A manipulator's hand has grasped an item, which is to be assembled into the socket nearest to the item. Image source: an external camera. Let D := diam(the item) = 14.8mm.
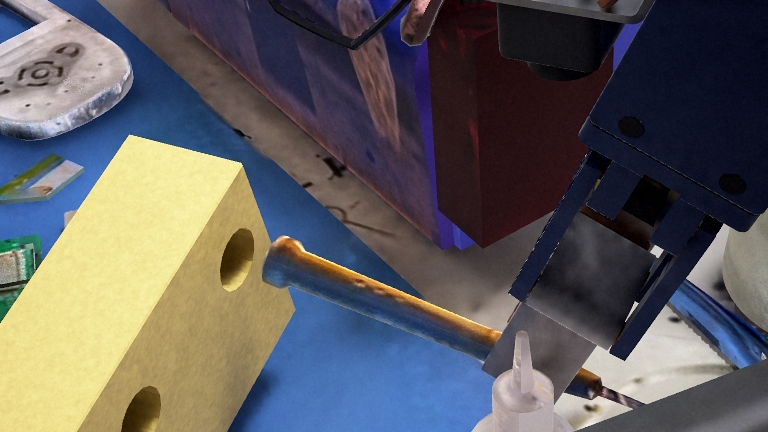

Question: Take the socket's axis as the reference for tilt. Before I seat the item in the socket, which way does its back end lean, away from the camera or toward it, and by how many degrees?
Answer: Away from the camera, by 9 degrees.
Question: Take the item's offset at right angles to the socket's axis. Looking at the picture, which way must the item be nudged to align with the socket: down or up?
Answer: Down
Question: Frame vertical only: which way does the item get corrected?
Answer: Toward the bottom
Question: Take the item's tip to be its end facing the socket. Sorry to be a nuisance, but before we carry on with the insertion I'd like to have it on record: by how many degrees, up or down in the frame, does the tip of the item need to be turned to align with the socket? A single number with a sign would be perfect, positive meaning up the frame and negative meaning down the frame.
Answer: -6°
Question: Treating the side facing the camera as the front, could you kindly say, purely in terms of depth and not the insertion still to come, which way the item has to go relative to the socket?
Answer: Toward the front
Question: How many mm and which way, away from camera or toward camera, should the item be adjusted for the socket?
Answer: 4.6 mm toward the camera.
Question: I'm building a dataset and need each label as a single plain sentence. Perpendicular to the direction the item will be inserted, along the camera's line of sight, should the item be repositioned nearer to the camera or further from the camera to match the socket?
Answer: It should be repositioned nearer to the camera.
